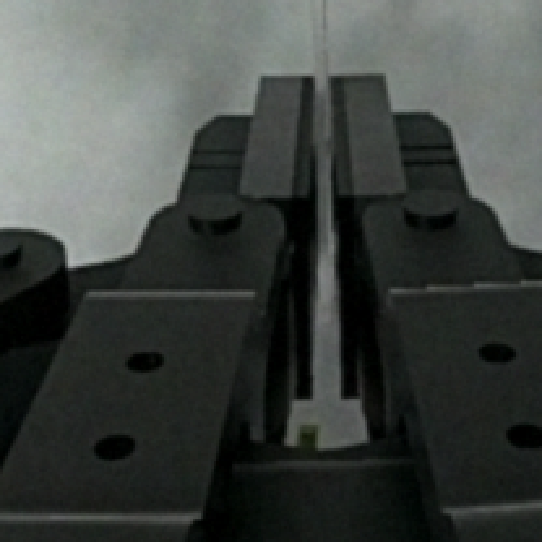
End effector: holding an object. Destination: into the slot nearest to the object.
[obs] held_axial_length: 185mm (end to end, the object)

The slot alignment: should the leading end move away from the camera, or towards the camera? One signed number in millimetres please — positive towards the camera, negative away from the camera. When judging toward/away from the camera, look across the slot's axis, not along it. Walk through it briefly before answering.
Leading end at (325, 316), slot at (304, 466)
Gap along the axis ≈ 18.9 mm
Pushed straight in, it lands at (326, 439)
Its miss has a component of 27.1 px away from the camera
Scale that way ≈ 4.94 px/mm
Offset = 27.1 / 4.94 = 5.5 mm
Final answer: 5.5
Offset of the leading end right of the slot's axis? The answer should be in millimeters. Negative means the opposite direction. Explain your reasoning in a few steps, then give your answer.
Leading end at (325, 316), slot at (304, 466)
Gap along the axis ≈ 18.9 mm
Pushed straight in, it lands at (326, 439)
Its miss has a component of 22.1 px right
Scale that way ≈ 7.63 px/mm
Offset = 22.1 / 7.63 = 2.9 mm
Final answer: 2.9
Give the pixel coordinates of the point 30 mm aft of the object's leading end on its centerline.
(319, 101)
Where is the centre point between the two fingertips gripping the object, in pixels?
(323, 172)
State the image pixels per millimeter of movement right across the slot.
7.8
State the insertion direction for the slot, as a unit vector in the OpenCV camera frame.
[-0.01, 0.94, 0.33]
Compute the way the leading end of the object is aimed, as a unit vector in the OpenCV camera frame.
[0.01, 0.94, 0.33]
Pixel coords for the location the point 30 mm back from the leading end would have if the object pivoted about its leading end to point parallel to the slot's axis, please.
(324, 100)
